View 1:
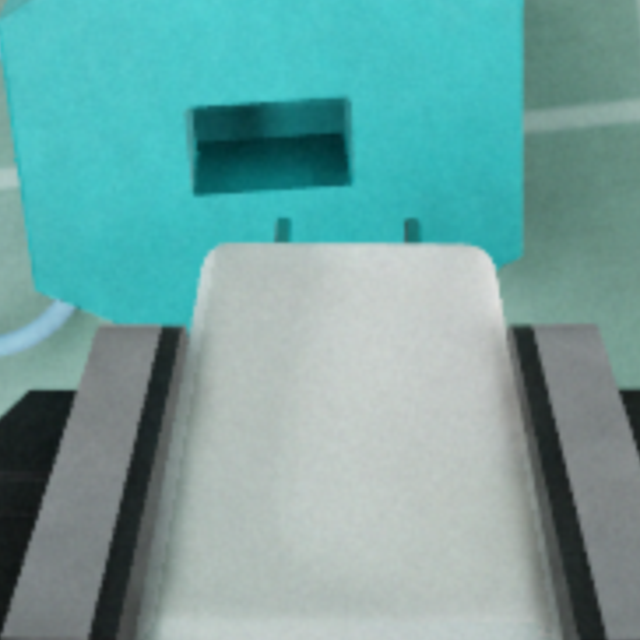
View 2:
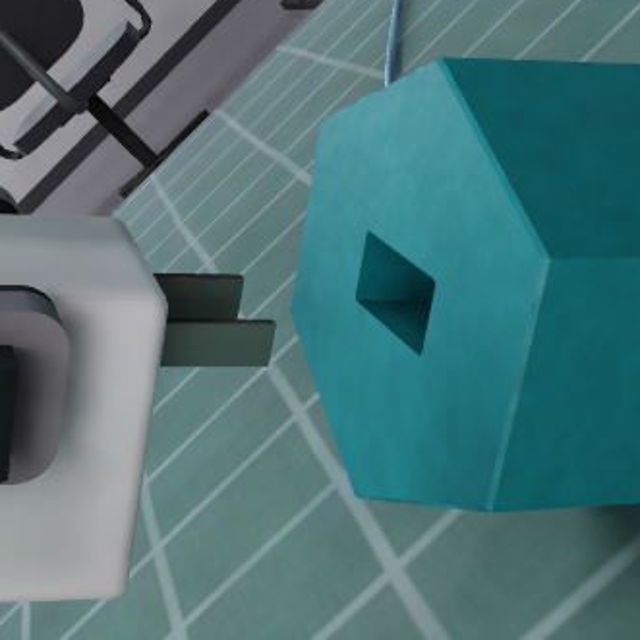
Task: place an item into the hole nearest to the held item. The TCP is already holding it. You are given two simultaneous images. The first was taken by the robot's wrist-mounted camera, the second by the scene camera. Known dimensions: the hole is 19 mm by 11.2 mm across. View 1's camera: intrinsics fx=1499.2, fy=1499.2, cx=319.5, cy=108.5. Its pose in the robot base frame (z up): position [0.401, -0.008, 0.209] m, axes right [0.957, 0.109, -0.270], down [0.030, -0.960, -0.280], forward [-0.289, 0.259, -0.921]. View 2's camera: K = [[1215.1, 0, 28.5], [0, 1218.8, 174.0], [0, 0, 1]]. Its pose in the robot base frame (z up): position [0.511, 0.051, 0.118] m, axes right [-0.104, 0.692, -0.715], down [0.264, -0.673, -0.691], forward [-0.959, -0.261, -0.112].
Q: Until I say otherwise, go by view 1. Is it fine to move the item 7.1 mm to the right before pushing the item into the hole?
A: Not yet. That move goes the wrong way. Tilt the item's back end 4° to the right, pivoting on its leading end. Roll it 3° anticlockwise, as seen from its back end. Move the item 7.1 mm to the left. Then slide it straight in.
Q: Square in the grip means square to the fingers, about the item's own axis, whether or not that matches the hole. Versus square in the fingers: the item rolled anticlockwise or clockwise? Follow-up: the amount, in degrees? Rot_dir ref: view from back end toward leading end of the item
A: 1° clockwise
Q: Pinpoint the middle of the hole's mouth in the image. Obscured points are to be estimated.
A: [270, 146]
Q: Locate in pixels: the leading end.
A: [347, 244]
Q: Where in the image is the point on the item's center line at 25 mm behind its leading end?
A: [347, 384]
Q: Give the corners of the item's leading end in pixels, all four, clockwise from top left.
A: [276, 215], [419, 216], [417, 273], [276, 271]
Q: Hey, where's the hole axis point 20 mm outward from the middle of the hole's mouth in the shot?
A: [274, 227]
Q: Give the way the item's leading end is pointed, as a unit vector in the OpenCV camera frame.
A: [0.02, -0.39, 0.92]
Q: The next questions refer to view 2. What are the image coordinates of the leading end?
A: [255, 319]
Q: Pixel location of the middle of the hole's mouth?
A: [393, 290]
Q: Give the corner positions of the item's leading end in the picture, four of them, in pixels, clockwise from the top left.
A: [242, 273], [278, 323], [269, 368], [235, 315]
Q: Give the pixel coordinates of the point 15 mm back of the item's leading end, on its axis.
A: [144, 318]
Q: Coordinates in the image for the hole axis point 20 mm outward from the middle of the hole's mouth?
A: [261, 293]
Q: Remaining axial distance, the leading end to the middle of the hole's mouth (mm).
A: 23.9 mm
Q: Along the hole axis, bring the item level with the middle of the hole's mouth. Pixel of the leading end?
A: [418, 315]
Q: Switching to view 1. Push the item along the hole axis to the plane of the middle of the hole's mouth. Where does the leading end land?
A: [333, 146]
